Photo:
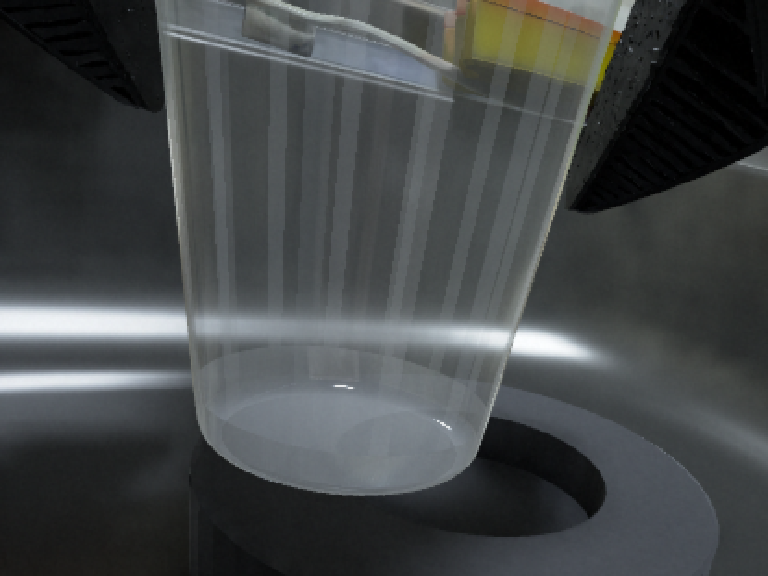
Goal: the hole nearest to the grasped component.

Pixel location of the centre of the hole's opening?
x=475, y=464
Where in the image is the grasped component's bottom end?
x=345, y=438
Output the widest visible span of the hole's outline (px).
276
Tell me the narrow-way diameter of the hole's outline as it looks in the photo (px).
120
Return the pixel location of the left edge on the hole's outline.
x=334, y=446
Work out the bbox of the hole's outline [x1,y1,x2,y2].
[334, 410, 605, 536]
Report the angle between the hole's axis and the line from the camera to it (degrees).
64
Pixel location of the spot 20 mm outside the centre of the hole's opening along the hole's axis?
x=488, y=389
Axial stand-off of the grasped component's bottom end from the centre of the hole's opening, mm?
1 mm
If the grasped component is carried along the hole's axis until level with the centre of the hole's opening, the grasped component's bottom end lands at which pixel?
x=345, y=441
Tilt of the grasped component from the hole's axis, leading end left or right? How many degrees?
1° left
